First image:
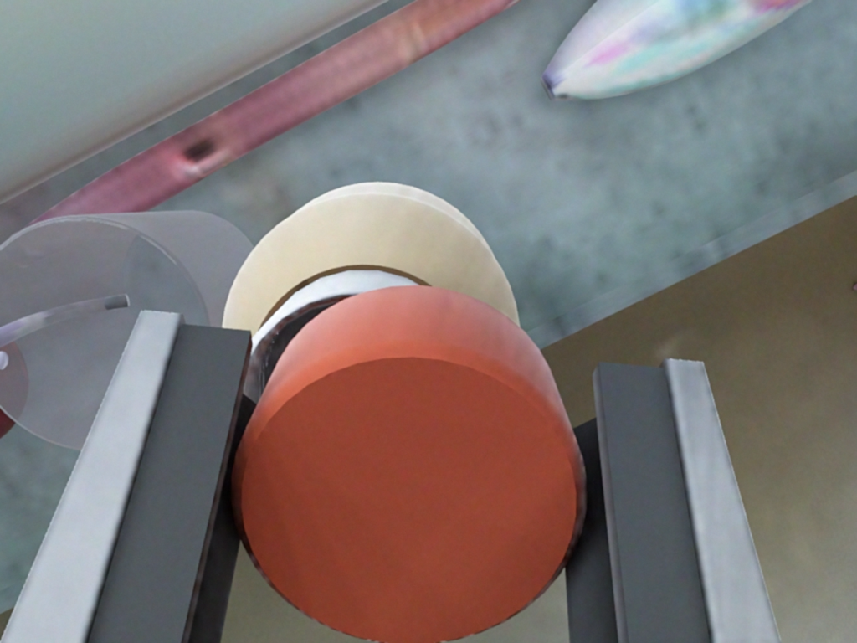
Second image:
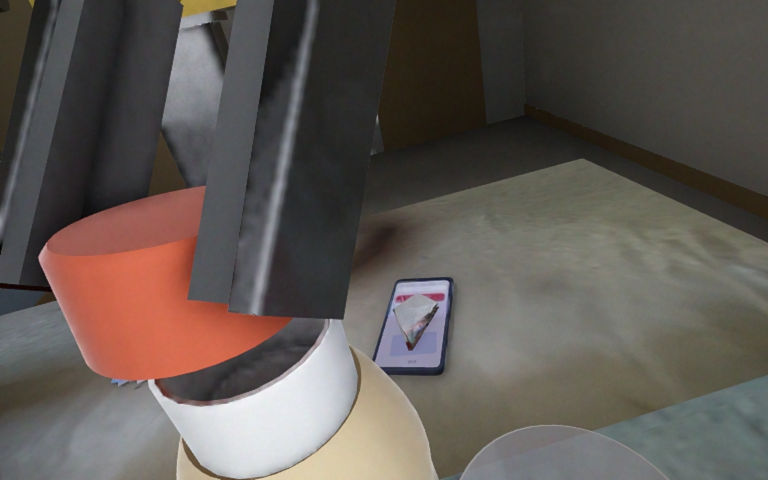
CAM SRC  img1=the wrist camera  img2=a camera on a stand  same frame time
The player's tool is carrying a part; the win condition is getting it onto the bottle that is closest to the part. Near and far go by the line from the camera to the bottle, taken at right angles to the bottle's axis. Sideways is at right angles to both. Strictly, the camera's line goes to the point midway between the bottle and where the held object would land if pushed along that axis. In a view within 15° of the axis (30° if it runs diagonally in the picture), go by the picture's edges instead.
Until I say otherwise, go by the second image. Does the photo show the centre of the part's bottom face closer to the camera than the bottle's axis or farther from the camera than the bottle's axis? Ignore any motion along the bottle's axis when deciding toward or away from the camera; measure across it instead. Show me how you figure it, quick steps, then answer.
The second image: leading end at (203, 310), bottle at (244, 331)
The first image: leading end at (412, 426), bottle at (357, 412)
Let g be the gap along the axis, d the offset away from the second image's camera, and s the offset to the right in the second image
s ≈ -4.8 mm
In the second image it looks 7.2 mm out along the axis: 0.83 g + 0.56 d + 0.02 s = 7.2
In the first image it looks 7.6 mm across the axis (right is positive): 0.86 d - 0.52 s = 7.6
Solving: g = 4.8 mm, d = 5.9 mm
=> Farther
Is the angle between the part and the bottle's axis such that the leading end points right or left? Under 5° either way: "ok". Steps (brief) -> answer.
Leading end at (203, 310)
20 mm back along its center line: (172, 211)
If it were straight, that would be at (156, 219)
The difference has a component of 17.1 px right
At about 6.31 px/mm, that's 17.1 / 6.31 = 2.7 mm
Its back end leans asin(2.7 / 20) = 8° that way, so its leading end points left
=> Left
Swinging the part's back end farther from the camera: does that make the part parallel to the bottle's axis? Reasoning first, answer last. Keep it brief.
If it were straight, the part would be seen about 60° from end-on
It's seen about 65° from end-on
Its back end leans 65 - 60 = 5° farther from the camera, so its leading end points closer to the camera
=> No
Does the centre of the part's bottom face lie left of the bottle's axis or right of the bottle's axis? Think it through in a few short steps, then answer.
Leading end at (203, 310), bottle at (244, 331)
Gap along the axis ≈ 4.8 mm
Pushed straight on, it lands at (213, 328)
Its miss has a component of 26.7 px left
Scale that way ≈ 5.56 px/mm
Offset = 26.7 / 5.56 = 4.8 mm
=> Left
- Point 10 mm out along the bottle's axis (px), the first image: (353, 436)
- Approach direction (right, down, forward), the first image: [-0.03, -0.19, 0.98]
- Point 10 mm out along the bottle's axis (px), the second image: (225, 290)
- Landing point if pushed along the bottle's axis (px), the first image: (412, 415)
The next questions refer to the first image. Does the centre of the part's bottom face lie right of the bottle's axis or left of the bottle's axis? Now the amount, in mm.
7.7 mm right
